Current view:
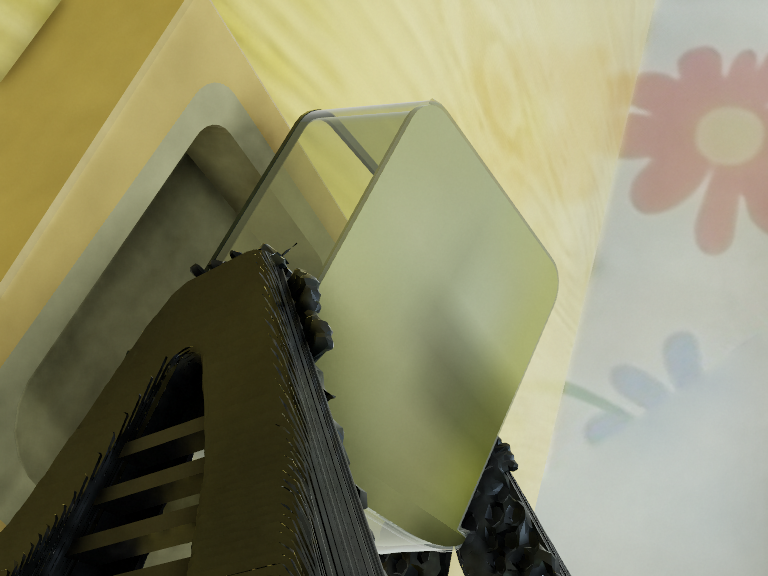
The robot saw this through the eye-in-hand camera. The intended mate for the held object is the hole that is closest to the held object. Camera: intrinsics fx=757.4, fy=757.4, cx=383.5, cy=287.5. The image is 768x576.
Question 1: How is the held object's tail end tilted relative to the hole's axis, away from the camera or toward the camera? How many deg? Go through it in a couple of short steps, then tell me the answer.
If it were straight, the held object would be seen about 59° from end-on
It's seen about 42° from end-on
Its tail end leans 59 - 42 = 17° toward the camera, so its leading end points away from the camera
Answer: toward, 17°

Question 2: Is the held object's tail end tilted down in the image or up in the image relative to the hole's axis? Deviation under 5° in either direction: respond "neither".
neither

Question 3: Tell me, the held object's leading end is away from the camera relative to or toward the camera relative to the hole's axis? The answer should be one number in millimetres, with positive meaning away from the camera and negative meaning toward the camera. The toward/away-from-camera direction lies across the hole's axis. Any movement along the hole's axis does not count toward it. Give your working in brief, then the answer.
Leading end at x=317, y=335, hole at x=204, y=348
Gap along the axis ≈ 17.6 mm
Pushed straight in, it lands at x=231, y=314
Its miss has a component of 17.4 px away from the camera
Scale that way ≈ 3.67 px/mm
Offset = 17.4 / 3.67 = 4.7 mm
Answer: +4.7

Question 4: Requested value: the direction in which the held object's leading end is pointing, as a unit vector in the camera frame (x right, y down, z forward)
[-0.72, -0.10, 0.69]
